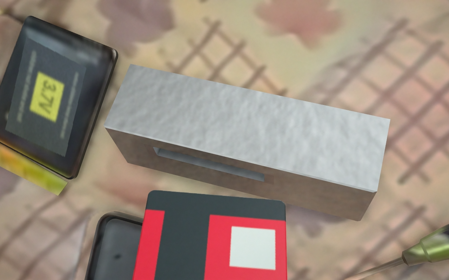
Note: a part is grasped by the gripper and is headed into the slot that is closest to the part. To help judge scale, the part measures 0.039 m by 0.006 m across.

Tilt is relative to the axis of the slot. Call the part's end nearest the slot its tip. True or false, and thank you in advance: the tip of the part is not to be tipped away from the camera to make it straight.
True
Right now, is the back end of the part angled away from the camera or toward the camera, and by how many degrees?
Toward the camera, 18 degrees
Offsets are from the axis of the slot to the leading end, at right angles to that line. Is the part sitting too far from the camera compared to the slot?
No
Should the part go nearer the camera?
No
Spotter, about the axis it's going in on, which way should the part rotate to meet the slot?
Counterclockwise
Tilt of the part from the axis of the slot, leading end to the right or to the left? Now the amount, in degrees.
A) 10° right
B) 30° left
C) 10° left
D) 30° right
C
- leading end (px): (216, 200)
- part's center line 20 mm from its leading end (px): (211, 263)
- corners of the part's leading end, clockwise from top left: (149, 188), (285, 199), (282, 211), (150, 200)
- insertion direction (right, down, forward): [0.29, -0.87, 0.39]
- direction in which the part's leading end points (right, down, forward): [0.06, -0.76, 0.65]
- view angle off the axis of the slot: 70°
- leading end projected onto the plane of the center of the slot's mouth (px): (235, 140)
